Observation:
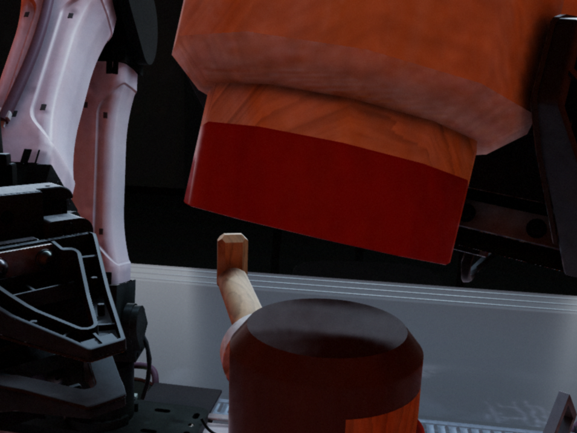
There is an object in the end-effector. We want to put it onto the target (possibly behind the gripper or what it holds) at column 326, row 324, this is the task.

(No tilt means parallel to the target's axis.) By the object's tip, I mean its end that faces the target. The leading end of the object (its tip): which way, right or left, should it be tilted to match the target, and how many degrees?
Right, 10°
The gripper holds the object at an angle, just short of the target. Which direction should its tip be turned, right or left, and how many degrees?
Right, 10 degrees
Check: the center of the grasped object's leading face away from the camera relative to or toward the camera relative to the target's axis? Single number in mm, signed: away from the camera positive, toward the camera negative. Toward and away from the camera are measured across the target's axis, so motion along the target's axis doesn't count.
-11.9
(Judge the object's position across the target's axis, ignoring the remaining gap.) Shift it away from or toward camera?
Away
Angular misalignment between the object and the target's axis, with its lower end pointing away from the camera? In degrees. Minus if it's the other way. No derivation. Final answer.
-12
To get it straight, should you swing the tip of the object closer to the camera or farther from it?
farther
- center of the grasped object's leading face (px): (315, 233)
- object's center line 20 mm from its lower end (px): (337, 140)
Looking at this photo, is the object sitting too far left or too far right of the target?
It's sitting too far left.
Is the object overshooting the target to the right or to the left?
left
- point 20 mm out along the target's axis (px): (331, 243)
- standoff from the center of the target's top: 25.1 mm
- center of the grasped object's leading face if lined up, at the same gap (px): (332, 221)
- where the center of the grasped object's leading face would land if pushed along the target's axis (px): (310, 343)
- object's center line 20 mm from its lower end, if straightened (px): (320, 138)
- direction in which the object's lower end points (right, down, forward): [-0.22, 0.97, 0.04]
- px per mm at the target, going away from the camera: 1.5
